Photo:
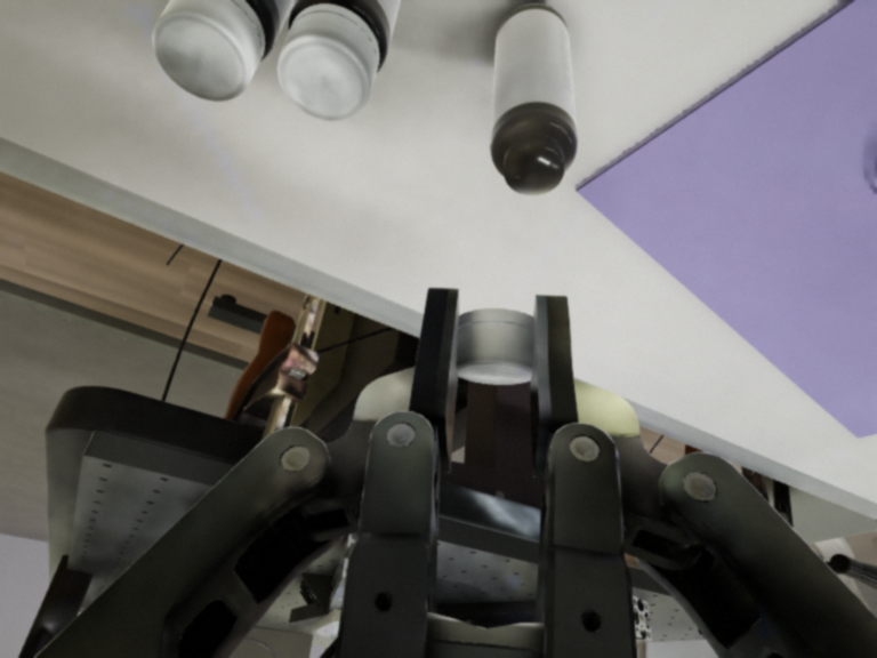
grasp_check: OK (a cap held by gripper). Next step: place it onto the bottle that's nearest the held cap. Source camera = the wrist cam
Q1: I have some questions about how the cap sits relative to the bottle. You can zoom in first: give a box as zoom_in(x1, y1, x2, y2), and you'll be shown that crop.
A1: zoom_in(300, 90, 620, 410)
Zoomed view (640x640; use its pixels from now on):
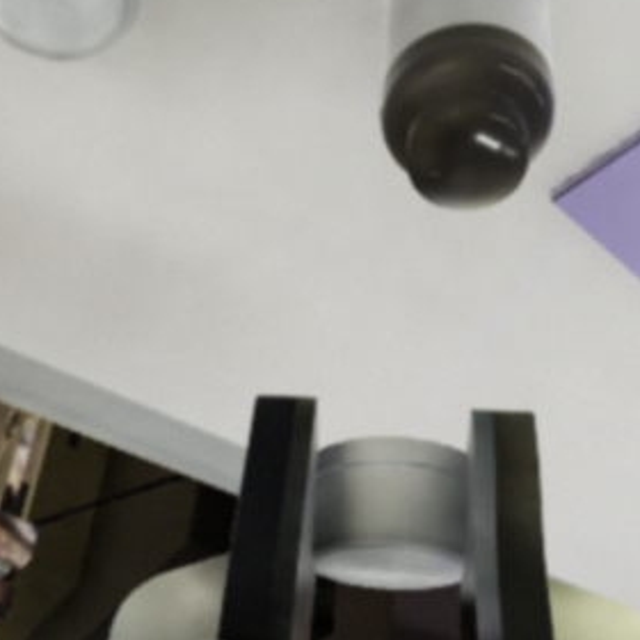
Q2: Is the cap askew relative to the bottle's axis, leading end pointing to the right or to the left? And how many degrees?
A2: right, 1 deg
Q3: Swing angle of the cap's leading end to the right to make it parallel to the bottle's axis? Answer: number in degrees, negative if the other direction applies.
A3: -1
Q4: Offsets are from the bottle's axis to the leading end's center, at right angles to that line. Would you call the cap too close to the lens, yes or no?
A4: No
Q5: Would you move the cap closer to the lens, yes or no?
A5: Yes
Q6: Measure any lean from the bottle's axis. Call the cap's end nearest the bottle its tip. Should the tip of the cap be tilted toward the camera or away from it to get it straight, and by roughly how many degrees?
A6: Away from the camera, 15°
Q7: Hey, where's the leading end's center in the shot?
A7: (394, 466)
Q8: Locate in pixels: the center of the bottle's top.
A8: (467, 165)
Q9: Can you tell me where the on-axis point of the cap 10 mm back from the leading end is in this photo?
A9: (390, 542)
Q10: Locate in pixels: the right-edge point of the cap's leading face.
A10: (480, 468)
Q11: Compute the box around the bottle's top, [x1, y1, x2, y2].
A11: [407, 116, 528, 211]
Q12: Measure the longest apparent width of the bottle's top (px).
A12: 121 px
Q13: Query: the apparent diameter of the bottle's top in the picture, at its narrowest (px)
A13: 94 px
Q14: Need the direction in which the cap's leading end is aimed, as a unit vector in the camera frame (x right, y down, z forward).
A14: [0.08, -0.94, 0.33]
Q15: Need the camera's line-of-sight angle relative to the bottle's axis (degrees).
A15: 40 deg
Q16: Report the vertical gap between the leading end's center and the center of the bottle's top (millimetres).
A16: 40 mm
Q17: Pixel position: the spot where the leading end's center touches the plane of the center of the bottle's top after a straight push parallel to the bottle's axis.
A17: (401, 244)
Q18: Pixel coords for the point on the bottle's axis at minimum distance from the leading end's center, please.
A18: (470, 395)
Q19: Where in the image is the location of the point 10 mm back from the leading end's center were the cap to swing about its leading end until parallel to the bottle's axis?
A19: (392, 533)
